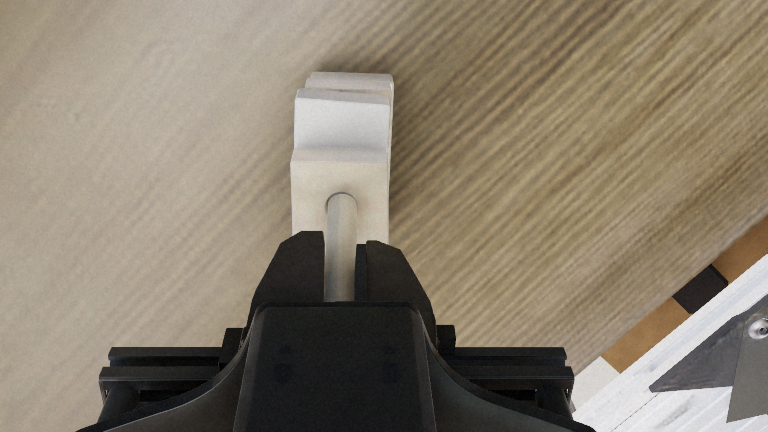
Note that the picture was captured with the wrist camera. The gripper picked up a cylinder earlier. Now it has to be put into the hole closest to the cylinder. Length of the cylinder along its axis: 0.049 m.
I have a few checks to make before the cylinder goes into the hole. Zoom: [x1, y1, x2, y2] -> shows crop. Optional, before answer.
[280, 160, 400, 280]
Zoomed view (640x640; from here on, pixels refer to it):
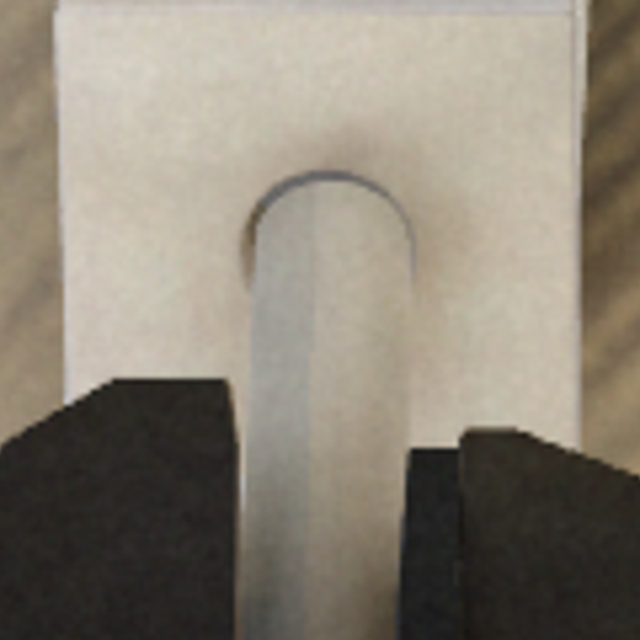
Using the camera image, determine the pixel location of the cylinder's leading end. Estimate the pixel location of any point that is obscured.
[332, 243]
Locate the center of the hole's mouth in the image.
[326, 251]
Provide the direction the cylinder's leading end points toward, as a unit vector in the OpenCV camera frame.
[-0.03, -0.60, 0.80]
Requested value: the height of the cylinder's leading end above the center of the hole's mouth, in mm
3
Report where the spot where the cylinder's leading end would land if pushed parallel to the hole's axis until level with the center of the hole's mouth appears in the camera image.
[333, 225]
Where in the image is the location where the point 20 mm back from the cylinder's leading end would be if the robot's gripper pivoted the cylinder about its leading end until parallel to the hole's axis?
[328, 379]
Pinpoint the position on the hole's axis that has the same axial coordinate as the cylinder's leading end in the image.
[326, 269]
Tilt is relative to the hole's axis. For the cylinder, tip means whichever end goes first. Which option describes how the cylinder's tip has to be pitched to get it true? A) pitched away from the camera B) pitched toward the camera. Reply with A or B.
A
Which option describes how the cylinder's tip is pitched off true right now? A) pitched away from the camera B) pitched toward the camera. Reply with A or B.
B
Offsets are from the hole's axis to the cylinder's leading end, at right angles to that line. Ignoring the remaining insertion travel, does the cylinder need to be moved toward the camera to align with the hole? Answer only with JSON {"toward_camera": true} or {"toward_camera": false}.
{"toward_camera": false}
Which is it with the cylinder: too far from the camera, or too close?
Too close to the camera, 2 mm.
